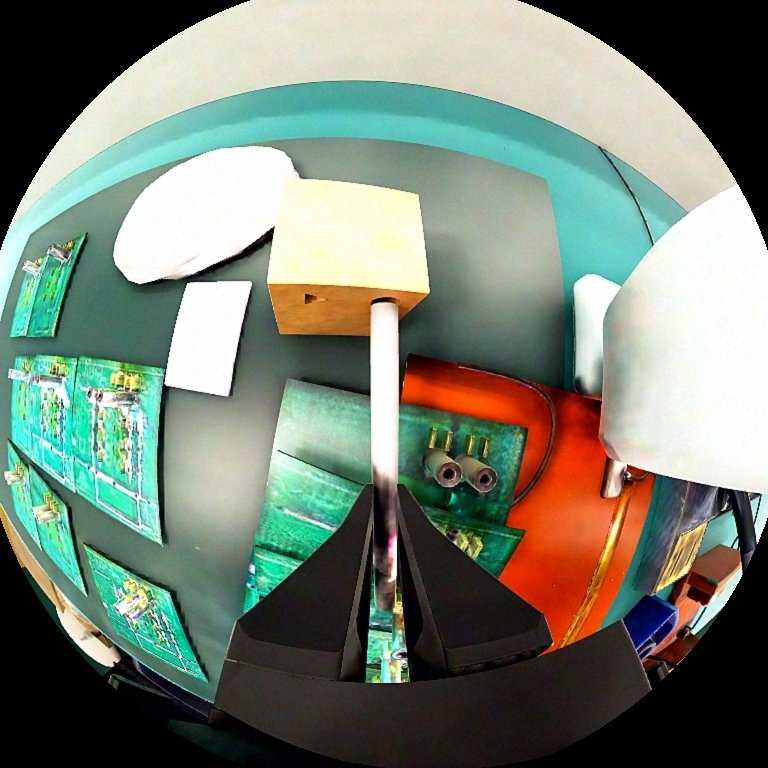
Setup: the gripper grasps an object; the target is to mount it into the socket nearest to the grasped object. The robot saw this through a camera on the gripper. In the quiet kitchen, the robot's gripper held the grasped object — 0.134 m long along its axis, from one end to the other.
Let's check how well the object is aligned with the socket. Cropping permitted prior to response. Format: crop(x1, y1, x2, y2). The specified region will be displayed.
crop(310, 280, 440, 410)
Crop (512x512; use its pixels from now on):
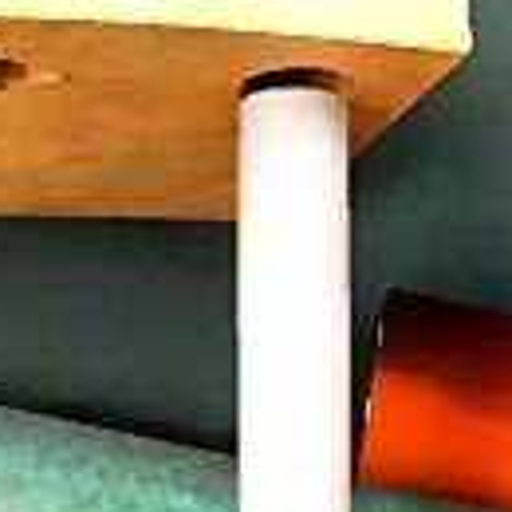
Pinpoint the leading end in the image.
(293, 99)
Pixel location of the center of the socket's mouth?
(297, 91)
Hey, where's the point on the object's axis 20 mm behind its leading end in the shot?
(293, 314)
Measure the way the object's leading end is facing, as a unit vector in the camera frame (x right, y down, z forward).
[0.00, -1.00, -0.04]
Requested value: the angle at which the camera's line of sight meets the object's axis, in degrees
76.2°
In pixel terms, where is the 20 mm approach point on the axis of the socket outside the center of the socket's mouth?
(305, 300)
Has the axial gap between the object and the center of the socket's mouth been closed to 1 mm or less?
Yes
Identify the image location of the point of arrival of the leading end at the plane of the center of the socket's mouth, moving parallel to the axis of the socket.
(292, 89)
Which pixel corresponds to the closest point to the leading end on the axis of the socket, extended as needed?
(298, 100)
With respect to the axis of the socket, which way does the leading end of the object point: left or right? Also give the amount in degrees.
Right, 2.0°
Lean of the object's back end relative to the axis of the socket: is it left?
Yes
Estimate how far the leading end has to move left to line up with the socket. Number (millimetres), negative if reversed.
-0.5
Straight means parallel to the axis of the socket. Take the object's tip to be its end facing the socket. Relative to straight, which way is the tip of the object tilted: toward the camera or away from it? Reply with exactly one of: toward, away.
toward
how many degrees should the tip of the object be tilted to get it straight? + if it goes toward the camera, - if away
-7.7°
